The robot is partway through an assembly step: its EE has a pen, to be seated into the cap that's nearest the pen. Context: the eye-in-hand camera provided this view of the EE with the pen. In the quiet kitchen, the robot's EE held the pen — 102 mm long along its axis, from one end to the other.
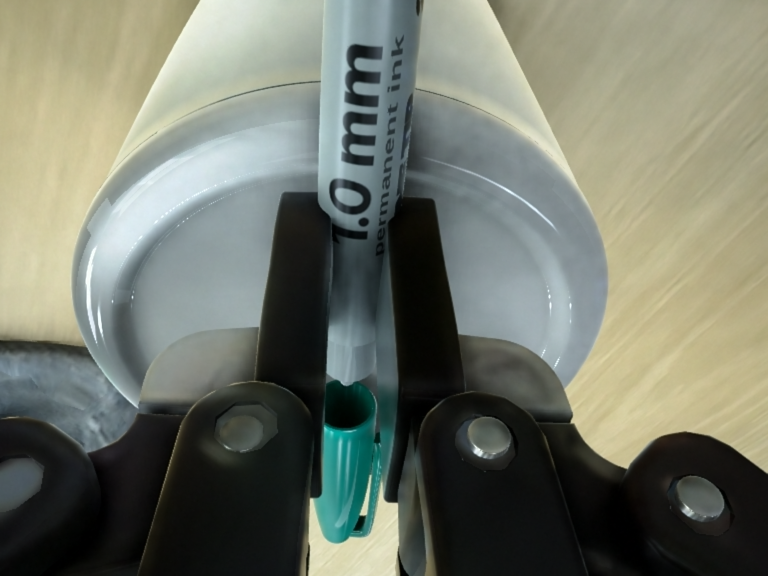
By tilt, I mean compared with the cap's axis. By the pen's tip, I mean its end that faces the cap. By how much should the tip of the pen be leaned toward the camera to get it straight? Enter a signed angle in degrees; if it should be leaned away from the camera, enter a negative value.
2°
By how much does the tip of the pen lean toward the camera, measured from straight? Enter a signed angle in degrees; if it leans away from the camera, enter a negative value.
-2°
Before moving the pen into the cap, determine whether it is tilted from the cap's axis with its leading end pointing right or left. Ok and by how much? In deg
0 degrees
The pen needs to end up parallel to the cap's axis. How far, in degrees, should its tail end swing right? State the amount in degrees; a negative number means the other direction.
0
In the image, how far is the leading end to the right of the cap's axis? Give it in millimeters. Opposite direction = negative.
0
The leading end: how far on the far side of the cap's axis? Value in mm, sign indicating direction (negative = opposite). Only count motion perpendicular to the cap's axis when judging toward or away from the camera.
0
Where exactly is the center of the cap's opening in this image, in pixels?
(344, 404)
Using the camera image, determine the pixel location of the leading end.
(347, 382)
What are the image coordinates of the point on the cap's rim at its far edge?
(345, 381)
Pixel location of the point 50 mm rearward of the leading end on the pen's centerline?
(362, 151)
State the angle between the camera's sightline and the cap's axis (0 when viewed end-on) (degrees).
36 degrees
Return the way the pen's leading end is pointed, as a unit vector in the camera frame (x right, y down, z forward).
[-0.08, 0.69, 0.72]
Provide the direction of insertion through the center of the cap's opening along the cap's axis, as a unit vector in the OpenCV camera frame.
[-0.07, 0.72, 0.69]
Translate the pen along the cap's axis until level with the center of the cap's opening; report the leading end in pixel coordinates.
(345, 405)
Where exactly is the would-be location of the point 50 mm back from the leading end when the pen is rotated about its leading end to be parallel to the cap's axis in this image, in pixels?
(360, 143)
